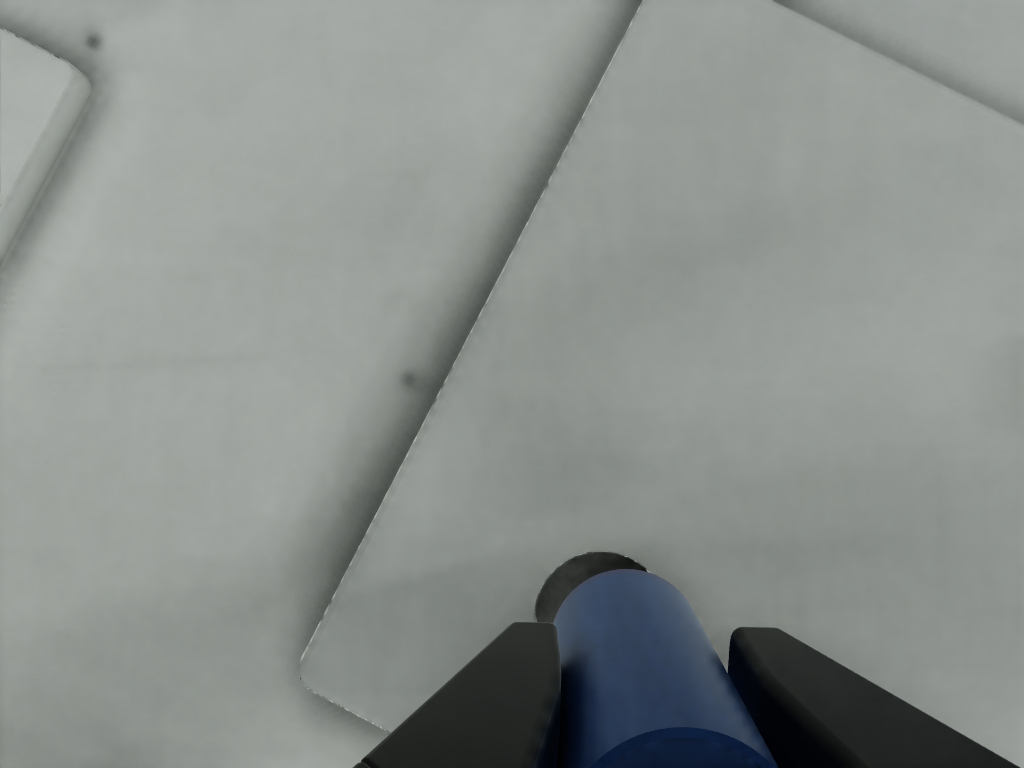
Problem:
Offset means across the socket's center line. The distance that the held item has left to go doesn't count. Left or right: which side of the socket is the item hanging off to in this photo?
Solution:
right

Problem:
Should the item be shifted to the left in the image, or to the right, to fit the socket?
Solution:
It should be shifted to the left.

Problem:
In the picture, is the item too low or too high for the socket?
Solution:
It's too high in the picture.

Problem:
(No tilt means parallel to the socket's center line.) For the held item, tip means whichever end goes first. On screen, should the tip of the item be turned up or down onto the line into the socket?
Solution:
down
